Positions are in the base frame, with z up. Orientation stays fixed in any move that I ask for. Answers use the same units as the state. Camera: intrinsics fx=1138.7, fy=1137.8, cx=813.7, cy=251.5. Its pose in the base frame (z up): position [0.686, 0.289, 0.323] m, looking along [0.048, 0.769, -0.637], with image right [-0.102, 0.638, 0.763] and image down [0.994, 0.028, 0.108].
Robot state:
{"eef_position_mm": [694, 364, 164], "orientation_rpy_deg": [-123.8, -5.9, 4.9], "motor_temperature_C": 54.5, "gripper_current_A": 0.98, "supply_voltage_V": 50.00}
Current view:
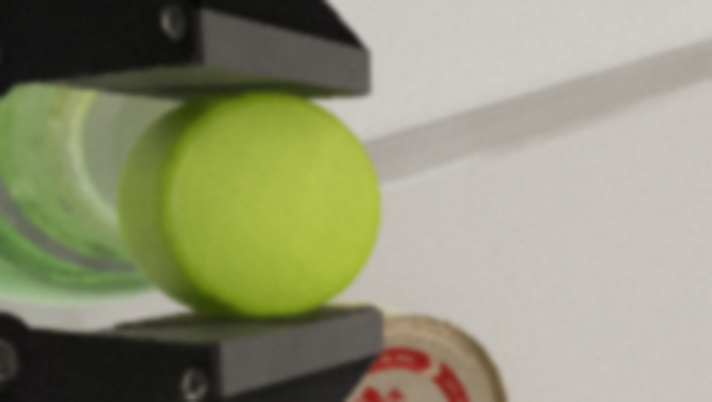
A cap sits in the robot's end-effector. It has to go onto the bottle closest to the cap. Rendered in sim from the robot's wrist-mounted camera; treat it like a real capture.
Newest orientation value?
[-123.8, -5.9, 4.9]

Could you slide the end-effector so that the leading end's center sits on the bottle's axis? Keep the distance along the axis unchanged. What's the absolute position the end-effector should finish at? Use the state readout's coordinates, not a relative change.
[687, 365, 164]

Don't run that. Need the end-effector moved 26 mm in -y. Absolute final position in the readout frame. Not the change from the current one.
[694, 338, 164]
